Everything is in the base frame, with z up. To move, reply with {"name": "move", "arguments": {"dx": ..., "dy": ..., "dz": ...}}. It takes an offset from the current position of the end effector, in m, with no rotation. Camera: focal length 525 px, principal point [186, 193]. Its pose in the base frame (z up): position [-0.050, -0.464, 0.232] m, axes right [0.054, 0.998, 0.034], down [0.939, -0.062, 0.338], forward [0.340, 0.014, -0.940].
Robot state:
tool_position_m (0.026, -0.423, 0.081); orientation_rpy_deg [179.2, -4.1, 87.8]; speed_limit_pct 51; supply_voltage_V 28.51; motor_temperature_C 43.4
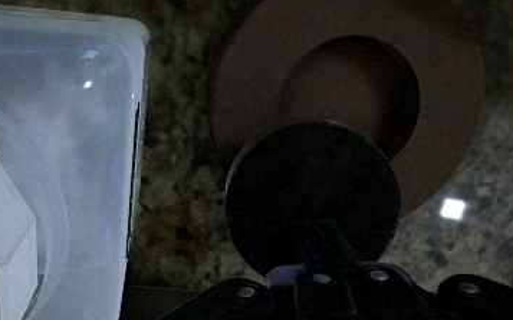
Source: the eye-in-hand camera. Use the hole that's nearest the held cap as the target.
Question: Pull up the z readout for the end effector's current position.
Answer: 0.081

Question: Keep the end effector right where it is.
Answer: {"name": "move", "arguments": {"dx": 0.000, "dy": 0.000, "dz": 0.000}}
